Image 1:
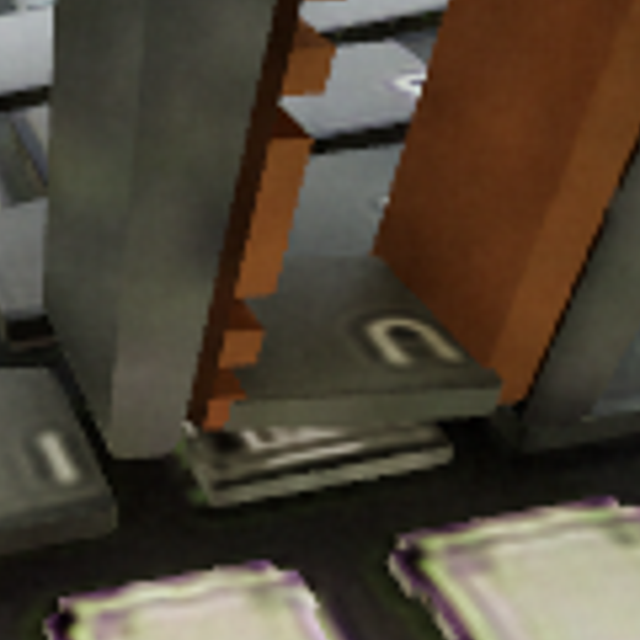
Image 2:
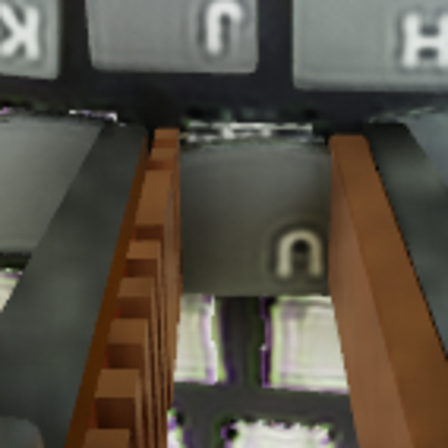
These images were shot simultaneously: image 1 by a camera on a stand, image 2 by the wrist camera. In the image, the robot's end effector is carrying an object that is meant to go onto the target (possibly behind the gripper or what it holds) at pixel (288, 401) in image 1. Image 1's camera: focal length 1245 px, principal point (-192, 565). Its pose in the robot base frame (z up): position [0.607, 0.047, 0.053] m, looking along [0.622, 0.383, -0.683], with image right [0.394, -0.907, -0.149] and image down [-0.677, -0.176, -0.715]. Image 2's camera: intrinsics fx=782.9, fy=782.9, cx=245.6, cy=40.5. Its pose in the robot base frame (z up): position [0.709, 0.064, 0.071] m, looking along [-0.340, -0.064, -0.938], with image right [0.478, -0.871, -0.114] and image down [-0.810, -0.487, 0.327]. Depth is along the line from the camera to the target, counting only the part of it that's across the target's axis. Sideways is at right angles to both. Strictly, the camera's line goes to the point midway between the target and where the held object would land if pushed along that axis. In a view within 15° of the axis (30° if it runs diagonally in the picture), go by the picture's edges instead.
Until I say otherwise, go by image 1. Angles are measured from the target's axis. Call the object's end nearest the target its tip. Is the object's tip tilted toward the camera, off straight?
Yes.
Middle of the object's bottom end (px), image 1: (306, 348)
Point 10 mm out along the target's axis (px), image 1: (308, 256)
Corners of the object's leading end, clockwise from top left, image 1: (142, 292), (380, 278), (497, 415), (219, 432)
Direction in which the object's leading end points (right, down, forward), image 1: [0.02, 0.75, 0.66]
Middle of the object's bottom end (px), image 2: (254, 212)
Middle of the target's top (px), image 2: (252, 191)
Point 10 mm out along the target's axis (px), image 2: (239, 251)
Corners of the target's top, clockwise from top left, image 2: (178, 126), (324, 130), (323, 253), (185, 247)
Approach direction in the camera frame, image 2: [0.11, -0.33, 0.94]
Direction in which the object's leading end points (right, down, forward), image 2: [-0.01, -0.30, 0.95]
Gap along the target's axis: 3.7 mm
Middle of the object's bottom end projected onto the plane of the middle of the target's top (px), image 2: (258, 192)
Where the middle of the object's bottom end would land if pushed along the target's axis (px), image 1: (298, 400)
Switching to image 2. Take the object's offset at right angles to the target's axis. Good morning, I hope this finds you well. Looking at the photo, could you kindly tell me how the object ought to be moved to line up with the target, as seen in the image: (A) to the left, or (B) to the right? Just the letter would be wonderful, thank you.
A
